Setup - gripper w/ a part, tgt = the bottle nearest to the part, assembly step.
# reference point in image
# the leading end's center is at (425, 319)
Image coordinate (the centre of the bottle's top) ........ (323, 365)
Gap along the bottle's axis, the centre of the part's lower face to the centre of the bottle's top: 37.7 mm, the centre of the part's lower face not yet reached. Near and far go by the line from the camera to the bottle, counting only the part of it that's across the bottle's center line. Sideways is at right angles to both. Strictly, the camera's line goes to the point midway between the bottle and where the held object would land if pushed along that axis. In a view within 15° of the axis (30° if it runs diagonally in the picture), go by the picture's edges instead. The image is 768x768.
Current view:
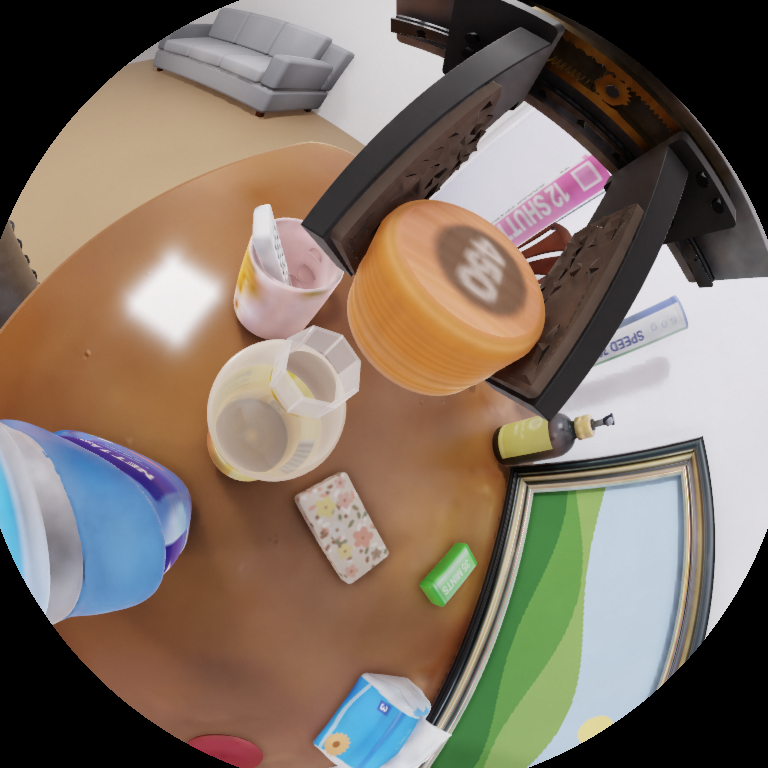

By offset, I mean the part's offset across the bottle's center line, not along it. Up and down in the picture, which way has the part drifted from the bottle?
Down
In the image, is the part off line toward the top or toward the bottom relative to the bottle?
Toward the bottom
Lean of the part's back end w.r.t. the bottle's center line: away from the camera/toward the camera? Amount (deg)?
toward, 13 degrees
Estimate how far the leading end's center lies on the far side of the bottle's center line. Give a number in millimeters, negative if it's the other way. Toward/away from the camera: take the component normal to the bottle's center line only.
2
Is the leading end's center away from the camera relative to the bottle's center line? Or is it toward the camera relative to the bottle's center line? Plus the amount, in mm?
away, 2 mm
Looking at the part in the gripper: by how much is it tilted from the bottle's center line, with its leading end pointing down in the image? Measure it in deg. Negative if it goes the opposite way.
9
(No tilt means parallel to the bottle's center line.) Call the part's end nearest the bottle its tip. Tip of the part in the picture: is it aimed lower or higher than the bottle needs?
lower
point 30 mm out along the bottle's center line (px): (379, 315)
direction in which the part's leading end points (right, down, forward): [-0.32, 0.29, 0.90]
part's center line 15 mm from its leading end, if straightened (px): (482, 280)
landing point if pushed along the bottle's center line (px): (340, 378)
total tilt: 16 degrees
